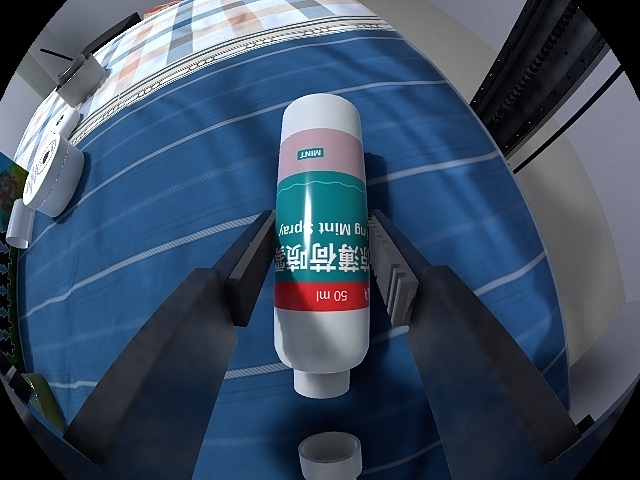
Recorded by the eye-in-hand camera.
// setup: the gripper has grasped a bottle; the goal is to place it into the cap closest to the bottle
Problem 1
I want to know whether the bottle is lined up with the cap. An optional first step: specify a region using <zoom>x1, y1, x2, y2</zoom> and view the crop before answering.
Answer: <zoom>160, 130, 510, 480</zoom>
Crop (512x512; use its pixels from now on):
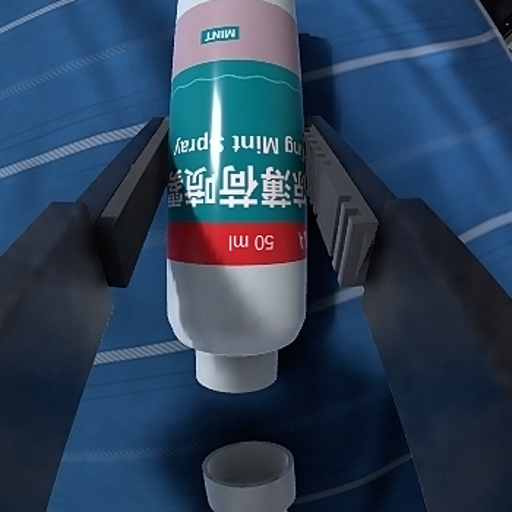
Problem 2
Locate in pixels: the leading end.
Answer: (236, 375)
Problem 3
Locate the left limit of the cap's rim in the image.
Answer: (207, 465)
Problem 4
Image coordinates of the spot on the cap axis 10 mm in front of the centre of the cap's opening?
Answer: (244, 434)
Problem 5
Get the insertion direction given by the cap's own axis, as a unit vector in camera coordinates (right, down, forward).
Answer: [0.10, 0.96, -0.25]
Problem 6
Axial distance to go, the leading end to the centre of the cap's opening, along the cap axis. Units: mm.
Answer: 27 mm
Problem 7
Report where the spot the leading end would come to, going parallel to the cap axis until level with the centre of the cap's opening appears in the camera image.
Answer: (246, 459)
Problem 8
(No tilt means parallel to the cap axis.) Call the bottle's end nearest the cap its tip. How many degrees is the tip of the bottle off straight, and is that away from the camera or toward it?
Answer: 5.1°, away from the camera
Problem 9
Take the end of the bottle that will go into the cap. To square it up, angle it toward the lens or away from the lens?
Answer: Toward the lens
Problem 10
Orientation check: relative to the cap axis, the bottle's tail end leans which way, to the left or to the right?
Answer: right
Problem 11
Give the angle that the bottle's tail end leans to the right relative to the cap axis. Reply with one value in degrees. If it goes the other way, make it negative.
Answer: 5.5
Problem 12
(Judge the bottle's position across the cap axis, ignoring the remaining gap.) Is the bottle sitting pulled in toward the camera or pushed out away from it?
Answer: Pushed out away from the camera, 2 mm.
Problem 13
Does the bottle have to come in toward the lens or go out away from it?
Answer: in
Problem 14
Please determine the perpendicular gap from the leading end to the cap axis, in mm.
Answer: 2 mm
